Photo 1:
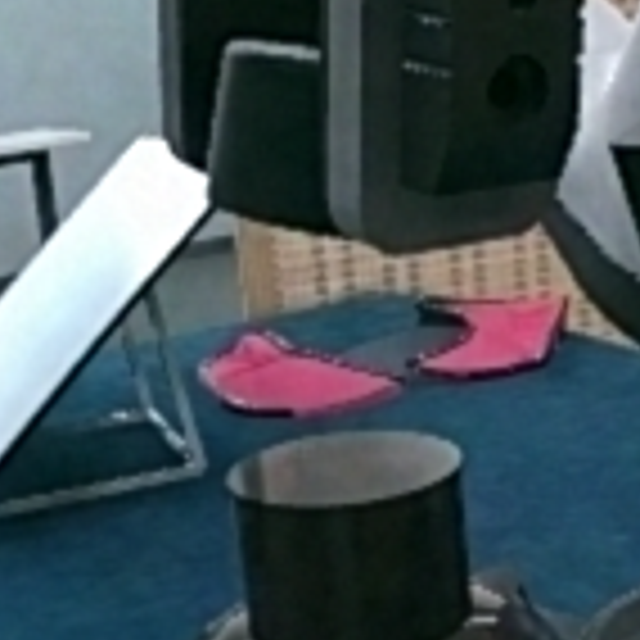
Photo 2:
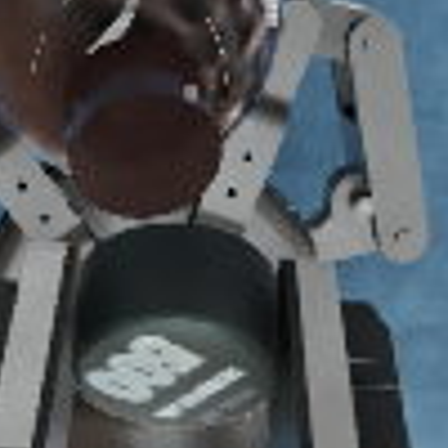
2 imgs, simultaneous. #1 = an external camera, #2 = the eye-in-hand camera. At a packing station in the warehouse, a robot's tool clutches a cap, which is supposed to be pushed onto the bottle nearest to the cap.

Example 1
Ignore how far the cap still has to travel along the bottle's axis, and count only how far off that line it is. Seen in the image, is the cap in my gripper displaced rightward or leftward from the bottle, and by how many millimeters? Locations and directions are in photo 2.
Rightward, 1.2 mm
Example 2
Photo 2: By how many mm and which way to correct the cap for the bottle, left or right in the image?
1.2 mm left
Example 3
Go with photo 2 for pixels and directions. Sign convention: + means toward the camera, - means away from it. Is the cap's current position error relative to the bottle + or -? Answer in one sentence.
The error is -.
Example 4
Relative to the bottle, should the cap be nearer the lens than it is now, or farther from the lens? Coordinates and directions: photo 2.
Nearer
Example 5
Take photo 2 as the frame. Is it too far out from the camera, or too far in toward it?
Too far out from the camera, 4.2 mm.
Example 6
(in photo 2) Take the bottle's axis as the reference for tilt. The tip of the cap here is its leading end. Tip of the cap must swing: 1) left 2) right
1
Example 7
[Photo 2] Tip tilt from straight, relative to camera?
10° toward the camera.
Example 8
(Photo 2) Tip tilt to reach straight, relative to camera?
10° away from the camera.
